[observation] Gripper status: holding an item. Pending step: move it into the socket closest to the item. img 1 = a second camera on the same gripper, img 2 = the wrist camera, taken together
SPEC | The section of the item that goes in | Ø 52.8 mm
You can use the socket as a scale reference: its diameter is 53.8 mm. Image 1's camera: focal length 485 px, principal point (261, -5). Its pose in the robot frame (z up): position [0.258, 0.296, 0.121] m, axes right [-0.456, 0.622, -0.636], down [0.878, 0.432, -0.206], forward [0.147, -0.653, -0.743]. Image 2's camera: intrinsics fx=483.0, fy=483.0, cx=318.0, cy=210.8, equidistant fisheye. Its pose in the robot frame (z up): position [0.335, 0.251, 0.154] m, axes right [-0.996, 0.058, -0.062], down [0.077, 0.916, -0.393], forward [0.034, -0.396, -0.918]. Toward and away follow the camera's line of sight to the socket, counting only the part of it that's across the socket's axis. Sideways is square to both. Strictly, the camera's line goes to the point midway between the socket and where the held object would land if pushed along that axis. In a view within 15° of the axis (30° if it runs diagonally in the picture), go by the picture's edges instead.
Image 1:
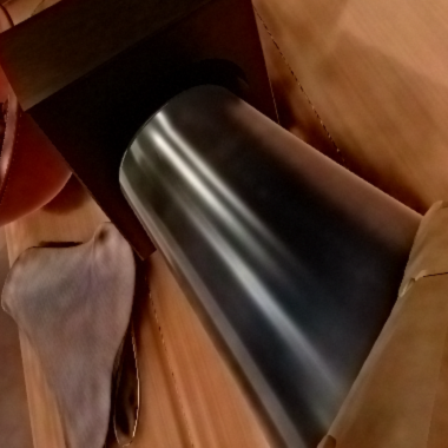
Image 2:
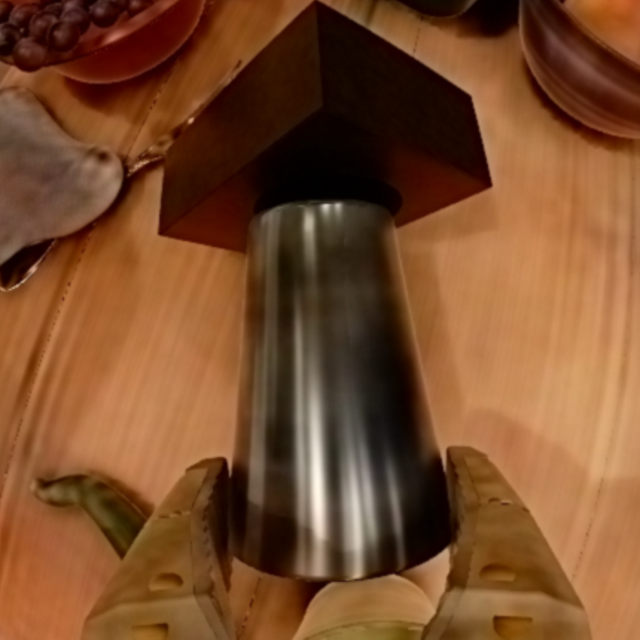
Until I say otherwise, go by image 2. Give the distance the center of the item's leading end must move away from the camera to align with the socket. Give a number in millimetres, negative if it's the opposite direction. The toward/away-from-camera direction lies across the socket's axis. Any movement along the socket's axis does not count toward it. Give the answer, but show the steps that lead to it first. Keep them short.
Image 2: leading end at (320, 217), socket at (328, 209)
Image 1: leading end at (177, 138), socket at (191, 120)
Let g be the gap along the axis, d the offset away from image 2's camera, and s the offset to the right in image 2
s ≈ -2.8 mm
In image 2 it looks 2.5 mm out along the axis: 0.92 g + 0.4 d = 2.5
In image 1 it looks -7.5 mm across the axis (right is positive): 0.51 d + 0.86 s = -7.5
Solving: g = 7.1 mm, d = -10.0 mm
Answer: 10.0
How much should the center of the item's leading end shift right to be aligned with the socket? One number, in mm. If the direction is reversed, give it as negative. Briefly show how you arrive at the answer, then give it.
Leading end at (320, 217), socket at (328, 209)
Gap along the axis ≈ 7.1 mm
Pushed straight in, it lands at (319, 198)
Its miss has a component of 8.1 px left
Scale that way ≈ 2.85 px/mm
Offset = 8.1 / 2.85 = 2.8 mm
Answer: 2.8
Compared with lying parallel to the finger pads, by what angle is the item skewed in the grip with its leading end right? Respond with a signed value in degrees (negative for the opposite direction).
0
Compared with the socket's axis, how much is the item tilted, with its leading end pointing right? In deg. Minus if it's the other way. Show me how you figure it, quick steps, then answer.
Leading end at (320, 217)
50 mm back along its center line: (328, 368)
If it were straight, that would be at (328, 368)
The difference has a component of 0.1 px left
At about 3.2 px/mm, that's 0.1 / 3.2 = 0.0 mm
Its tail end leans asin(0.0 / 50) = 0° that way
Answer: 0
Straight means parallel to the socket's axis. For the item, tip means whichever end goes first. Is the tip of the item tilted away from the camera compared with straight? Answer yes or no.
no
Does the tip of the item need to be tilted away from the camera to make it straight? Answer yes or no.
yes
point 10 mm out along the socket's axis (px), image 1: (205, 137)
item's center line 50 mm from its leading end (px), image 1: (279, 246)
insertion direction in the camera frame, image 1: [-0.62, -0.44, 0.65]
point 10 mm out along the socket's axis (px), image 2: (329, 235)
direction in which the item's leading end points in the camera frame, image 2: [-0.05, -0.96, 0.27]
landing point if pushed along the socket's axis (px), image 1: (167, 126)
